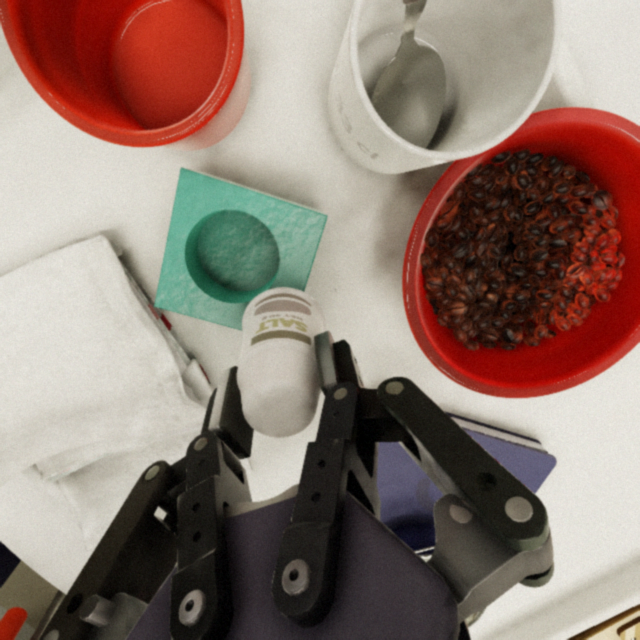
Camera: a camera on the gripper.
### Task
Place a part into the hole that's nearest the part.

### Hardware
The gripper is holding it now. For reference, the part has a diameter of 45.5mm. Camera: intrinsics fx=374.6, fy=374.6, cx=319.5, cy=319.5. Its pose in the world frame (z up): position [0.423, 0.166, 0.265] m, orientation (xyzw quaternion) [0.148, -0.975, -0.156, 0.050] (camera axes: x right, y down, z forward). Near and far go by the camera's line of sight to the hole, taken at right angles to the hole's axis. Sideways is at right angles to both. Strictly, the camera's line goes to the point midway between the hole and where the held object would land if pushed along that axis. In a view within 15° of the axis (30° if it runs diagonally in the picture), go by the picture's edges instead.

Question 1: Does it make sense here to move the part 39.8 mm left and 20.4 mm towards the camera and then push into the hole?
No. Swing the part's tail end 4° left and 8° towards the camera, pivoting on its leading end. Then make that move, and slide it straight in.
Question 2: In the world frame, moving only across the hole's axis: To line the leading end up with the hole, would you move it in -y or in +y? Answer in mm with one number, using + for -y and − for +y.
25.1
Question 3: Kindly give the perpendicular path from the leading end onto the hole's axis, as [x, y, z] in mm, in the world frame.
[37.0, -25.1, 0.0]
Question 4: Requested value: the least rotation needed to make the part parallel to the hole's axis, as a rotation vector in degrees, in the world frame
[9, 3, 0]
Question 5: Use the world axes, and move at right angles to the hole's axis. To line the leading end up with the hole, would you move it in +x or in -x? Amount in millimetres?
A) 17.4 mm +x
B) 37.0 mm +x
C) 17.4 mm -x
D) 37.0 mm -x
B
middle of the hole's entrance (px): [232, 258]
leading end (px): [284, 325]
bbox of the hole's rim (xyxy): [184, 209, 279, 303]
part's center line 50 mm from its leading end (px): [281, 380]
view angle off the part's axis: 29°
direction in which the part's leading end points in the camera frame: [-0.06, -0.47, 0.88]
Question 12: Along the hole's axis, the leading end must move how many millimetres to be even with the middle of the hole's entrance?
Hard to tell from nearly end-on: about 0 to 17 mm. A side view would help.
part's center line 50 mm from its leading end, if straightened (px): [279, 364]
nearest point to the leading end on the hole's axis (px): [228, 261]
